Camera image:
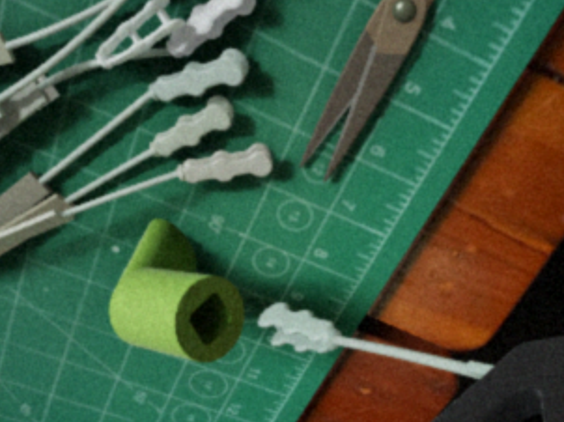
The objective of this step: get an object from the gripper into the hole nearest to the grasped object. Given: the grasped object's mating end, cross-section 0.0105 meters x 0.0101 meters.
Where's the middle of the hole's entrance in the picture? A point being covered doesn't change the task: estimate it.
(211, 319)

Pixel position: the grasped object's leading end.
(272, 322)

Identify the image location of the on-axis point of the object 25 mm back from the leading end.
(320, 338)

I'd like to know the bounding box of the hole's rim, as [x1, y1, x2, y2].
[187, 290, 233, 348]

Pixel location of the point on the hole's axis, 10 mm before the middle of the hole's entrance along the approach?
(231, 323)

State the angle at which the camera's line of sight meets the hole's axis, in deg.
39

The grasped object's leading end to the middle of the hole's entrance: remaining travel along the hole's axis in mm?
28 mm

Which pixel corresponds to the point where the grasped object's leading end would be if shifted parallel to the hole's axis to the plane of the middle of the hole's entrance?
(213, 311)

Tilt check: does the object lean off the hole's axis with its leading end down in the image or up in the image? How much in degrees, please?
5° up

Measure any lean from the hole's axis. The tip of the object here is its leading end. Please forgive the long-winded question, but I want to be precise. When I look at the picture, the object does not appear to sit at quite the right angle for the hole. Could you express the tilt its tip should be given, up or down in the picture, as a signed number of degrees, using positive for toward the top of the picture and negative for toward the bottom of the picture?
-5°

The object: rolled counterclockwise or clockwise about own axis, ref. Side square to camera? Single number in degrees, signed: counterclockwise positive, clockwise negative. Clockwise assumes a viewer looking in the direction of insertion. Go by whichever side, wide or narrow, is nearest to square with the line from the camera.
-34

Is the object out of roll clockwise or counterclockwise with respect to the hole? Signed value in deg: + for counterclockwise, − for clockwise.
1

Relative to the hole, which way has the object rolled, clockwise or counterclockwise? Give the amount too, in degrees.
1° counterclockwise

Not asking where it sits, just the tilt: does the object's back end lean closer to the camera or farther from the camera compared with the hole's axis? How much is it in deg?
11° closer

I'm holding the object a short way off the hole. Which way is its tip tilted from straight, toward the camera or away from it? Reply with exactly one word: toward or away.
away
